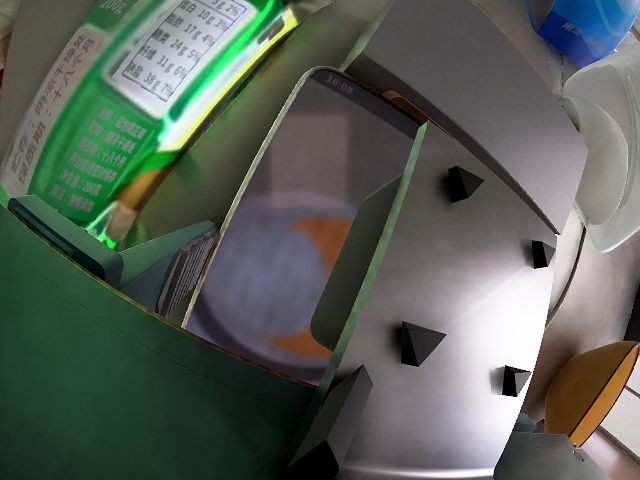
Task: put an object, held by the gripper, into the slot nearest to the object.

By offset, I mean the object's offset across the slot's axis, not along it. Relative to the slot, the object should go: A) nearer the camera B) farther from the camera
B

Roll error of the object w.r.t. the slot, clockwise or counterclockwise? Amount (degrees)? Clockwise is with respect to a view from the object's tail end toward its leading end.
6 degrees counterclockwise

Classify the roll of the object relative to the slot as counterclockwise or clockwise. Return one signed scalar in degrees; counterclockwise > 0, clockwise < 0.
6

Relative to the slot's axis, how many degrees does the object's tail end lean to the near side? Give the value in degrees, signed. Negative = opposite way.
-6

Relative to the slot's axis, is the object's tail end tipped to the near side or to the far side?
Far side

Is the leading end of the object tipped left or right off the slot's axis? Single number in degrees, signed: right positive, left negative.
2

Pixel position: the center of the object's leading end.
[399, 108]

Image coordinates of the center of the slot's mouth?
[462, 155]

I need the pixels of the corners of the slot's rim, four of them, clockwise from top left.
[383, 103], [399, 95], [521, 204], [501, 200]

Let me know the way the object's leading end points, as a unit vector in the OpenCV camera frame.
[0.49, -0.84, -0.22]

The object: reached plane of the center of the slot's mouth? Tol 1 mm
Yes

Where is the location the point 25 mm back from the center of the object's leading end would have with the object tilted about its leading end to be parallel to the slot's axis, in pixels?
[370, 160]

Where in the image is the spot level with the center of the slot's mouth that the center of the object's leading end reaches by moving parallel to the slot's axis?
[399, 107]
